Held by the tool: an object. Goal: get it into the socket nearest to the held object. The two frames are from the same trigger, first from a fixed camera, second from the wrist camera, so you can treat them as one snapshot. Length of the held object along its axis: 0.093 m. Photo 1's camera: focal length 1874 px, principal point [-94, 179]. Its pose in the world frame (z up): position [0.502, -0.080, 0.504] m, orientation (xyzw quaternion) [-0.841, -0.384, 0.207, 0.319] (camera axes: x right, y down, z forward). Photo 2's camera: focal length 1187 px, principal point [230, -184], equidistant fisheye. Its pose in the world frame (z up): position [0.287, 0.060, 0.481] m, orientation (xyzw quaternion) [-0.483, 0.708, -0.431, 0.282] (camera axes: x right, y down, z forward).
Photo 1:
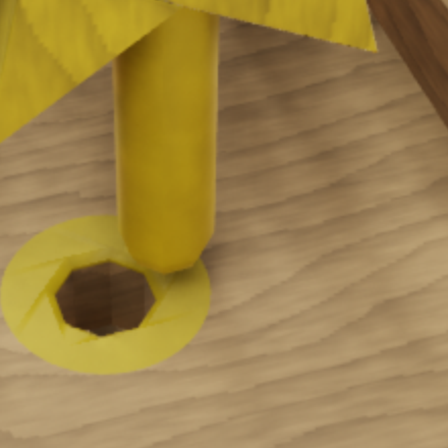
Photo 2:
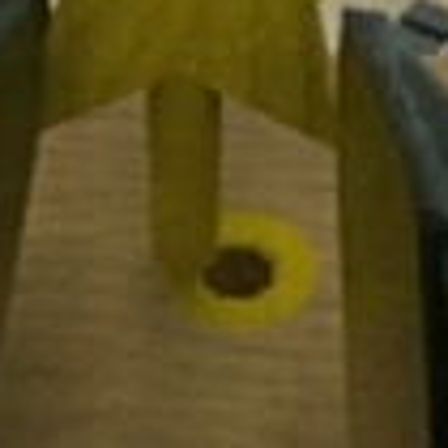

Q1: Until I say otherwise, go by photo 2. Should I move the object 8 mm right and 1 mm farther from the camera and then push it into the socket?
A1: Yes. It's already straight, so go ahead.
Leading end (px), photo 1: [166, 247]
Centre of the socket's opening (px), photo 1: [104, 291]
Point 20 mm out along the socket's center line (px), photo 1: [99, 169]
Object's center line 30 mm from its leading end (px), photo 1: [165, 54]
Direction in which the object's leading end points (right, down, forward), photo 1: [0.10, 0.69, 0.72]
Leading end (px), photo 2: [185, 257]
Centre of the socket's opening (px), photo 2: [237, 268]
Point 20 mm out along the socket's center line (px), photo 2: [240, 177]
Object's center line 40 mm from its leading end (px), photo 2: [185, 52]
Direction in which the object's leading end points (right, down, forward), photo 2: [-0.02, 0.89, 0.46]
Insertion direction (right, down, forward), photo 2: [-0.02, 0.88, 0.47]
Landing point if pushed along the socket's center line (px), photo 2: [185, 271]
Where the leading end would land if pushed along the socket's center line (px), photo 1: [166, 267]
